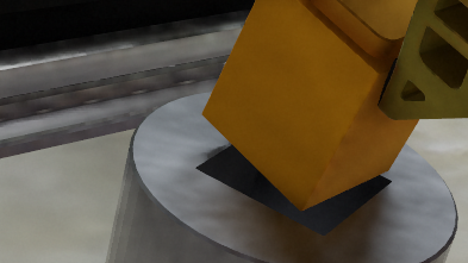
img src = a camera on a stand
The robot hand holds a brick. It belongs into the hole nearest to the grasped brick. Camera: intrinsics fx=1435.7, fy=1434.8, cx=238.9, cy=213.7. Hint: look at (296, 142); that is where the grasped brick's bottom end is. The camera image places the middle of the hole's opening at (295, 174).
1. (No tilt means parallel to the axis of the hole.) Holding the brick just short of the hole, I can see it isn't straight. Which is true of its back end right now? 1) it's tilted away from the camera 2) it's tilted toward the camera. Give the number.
2
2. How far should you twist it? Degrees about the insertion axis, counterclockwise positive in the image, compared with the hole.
+10
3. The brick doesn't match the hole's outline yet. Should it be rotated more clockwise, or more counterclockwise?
It should be rotated more counterclockwise.
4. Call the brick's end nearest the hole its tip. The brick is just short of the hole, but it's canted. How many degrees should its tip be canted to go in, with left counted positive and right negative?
-10°
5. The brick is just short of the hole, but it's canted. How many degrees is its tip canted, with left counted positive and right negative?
+10°
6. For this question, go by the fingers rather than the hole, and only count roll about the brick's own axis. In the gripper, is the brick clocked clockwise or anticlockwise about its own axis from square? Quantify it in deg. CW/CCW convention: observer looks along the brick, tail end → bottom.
0°
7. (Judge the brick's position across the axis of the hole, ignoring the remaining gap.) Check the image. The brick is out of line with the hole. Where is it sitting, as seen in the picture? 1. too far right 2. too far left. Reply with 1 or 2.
2
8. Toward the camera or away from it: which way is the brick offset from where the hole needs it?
Away
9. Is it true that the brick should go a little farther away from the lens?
No
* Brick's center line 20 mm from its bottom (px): (333, 74)
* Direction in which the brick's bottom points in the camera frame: [-0.36, 0.69, 0.63]
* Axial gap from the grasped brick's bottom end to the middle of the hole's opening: 5 mm
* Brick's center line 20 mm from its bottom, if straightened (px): (319, 63)
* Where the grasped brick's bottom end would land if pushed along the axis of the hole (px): (291, 160)
